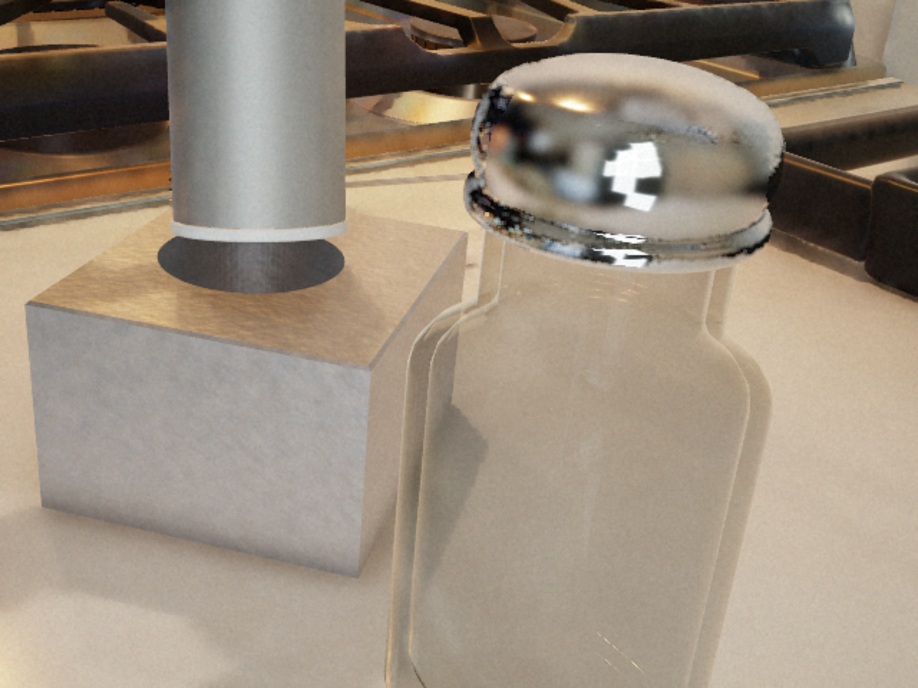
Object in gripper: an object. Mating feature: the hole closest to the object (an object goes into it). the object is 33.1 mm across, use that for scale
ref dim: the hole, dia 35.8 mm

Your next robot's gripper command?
Swing the object's upper end 2° right and 14° toward the camera, pivoting on its bottom. Shift the object 1.5 mm left and 2.6 mm away from the camera. Then push it straight in.
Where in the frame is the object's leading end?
(260, 231)
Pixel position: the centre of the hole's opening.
(252, 256)
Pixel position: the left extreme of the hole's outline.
(157, 254)
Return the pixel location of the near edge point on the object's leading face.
(259, 242)
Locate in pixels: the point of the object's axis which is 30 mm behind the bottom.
(257, 68)
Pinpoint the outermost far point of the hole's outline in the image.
(253, 224)
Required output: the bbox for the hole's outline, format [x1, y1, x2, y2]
[157, 224, 344, 293]
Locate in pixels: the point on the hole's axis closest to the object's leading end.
(252, 226)
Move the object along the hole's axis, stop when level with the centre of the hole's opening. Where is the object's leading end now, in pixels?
(260, 262)
